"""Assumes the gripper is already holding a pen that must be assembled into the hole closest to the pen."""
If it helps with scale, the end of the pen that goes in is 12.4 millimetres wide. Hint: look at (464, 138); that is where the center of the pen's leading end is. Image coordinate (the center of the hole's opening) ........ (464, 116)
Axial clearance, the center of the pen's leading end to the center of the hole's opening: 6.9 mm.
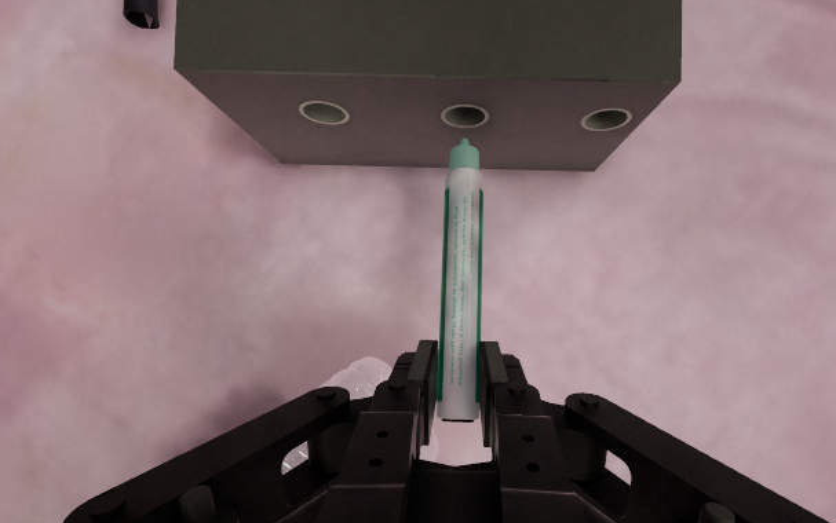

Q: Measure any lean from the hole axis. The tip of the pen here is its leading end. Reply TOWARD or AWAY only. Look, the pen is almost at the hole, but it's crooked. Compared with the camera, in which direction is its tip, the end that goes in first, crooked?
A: AWAY

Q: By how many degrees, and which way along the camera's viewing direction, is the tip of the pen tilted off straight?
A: 13° away from the camera

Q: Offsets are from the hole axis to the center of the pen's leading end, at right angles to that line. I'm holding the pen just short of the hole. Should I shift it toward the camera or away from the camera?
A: I should shift it toward the camera.

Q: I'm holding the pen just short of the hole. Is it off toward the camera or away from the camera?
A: It's off away from the camera.

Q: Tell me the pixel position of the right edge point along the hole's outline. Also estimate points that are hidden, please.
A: (485, 117)

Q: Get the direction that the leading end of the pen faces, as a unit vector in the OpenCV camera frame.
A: [0.03, -0.97, 0.24]

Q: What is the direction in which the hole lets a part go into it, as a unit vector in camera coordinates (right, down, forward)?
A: [0.03, -1.00, 0.03]

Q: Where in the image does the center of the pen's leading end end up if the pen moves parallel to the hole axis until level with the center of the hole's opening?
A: (465, 123)

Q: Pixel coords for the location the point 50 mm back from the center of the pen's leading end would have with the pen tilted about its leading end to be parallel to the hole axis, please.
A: (461, 253)
